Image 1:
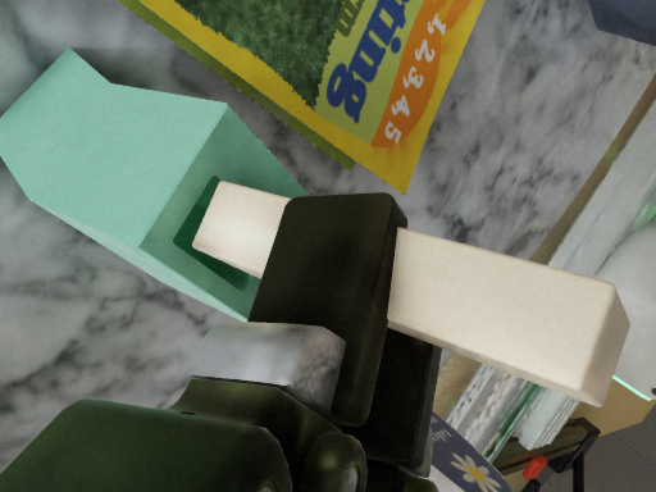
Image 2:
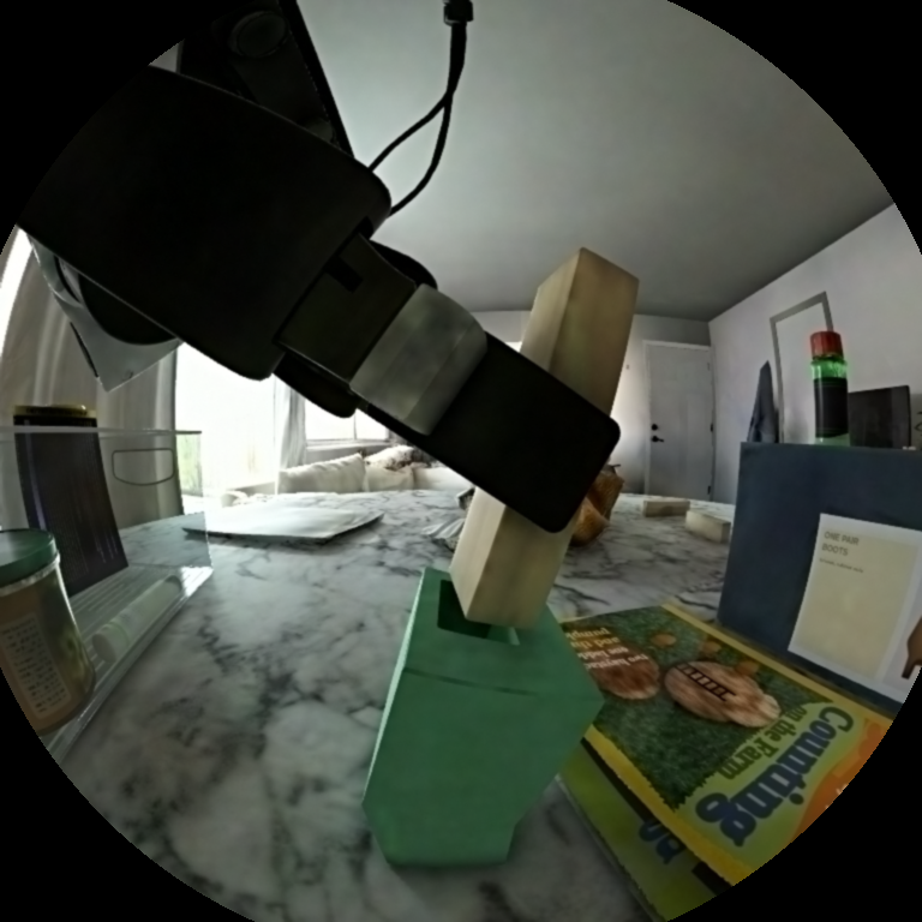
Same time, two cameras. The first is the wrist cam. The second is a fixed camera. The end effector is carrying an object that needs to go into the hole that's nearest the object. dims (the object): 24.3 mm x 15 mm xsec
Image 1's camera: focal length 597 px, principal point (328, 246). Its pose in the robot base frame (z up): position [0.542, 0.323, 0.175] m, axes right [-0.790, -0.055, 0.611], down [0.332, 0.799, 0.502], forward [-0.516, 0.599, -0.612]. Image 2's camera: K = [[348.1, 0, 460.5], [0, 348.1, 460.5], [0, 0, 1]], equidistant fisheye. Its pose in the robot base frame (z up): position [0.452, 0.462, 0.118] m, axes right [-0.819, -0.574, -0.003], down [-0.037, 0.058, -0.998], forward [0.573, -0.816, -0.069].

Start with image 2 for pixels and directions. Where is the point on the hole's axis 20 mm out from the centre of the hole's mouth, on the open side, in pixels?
(502, 526)

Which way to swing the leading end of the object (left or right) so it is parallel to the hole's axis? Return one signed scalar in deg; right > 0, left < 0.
2

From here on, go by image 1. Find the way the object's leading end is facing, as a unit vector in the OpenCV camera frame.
[-0.78, -0.24, 0.58]

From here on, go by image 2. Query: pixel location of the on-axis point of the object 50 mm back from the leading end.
(558, 384)

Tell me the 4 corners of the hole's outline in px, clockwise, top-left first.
(440, 578), (502, 594), (520, 645), (437, 627)

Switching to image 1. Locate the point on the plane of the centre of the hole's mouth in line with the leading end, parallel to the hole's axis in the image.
(232, 229)

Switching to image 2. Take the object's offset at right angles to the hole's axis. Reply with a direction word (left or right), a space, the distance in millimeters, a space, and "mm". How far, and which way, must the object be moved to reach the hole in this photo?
left 1.7 mm

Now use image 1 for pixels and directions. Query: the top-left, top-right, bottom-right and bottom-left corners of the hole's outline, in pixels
(214, 173), (277, 233), (243, 293), (171, 241)

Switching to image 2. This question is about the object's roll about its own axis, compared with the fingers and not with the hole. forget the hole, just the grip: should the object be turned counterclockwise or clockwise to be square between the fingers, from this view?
clockwise

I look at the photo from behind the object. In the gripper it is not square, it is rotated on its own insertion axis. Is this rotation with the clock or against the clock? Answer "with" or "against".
against

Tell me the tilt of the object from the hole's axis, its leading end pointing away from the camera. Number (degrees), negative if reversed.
1

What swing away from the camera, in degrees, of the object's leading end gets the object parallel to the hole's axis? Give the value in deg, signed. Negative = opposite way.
-1

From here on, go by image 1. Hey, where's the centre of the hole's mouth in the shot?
(229, 237)

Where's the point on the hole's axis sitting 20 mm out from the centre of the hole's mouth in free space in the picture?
(295, 261)

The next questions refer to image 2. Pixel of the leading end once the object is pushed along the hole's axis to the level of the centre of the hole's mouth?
(482, 609)

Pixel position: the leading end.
(486, 599)

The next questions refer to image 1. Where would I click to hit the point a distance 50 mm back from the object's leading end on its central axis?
(444, 298)

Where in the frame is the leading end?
(241, 232)

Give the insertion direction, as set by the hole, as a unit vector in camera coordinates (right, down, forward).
[-0.76, -0.25, 0.59]

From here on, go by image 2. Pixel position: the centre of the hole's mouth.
(475, 608)

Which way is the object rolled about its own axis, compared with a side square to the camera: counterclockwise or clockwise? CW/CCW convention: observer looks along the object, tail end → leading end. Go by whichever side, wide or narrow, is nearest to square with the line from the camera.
counterclockwise

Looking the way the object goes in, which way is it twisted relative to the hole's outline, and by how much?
Counterclockwise, 9°

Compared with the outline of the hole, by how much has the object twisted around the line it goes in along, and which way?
Anticlockwise, 9°.

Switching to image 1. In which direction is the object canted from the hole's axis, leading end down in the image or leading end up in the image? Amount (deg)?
down, 1°
